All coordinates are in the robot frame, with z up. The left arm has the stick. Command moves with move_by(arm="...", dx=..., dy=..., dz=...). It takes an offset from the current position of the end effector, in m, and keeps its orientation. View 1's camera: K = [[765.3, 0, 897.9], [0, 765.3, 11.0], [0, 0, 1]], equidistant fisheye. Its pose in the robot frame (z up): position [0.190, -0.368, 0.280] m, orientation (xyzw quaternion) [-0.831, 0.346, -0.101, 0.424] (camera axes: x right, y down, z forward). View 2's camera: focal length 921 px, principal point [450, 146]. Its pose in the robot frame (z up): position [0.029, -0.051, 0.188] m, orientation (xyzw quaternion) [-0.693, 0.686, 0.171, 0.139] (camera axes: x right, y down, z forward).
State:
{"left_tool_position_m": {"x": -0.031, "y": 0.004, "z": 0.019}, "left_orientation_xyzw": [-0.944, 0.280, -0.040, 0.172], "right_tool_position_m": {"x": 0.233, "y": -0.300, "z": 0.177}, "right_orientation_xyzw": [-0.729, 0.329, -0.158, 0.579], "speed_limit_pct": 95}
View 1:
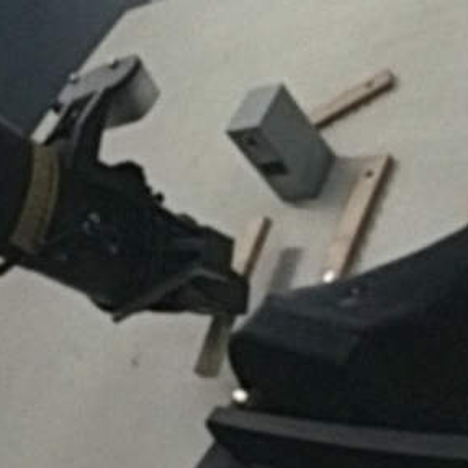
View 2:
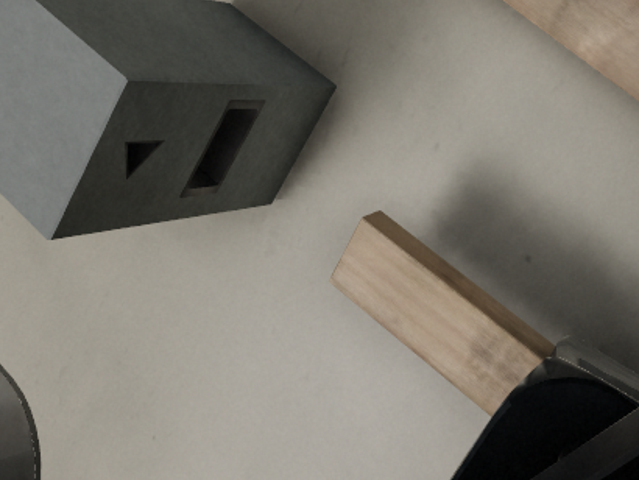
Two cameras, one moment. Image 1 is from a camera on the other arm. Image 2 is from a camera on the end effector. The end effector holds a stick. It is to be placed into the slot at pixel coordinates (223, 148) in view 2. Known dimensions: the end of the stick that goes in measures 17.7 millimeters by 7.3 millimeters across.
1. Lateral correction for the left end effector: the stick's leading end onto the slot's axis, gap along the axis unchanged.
move_by(arm="left", dx=0.002, dy=-0.001, dz=0.010)
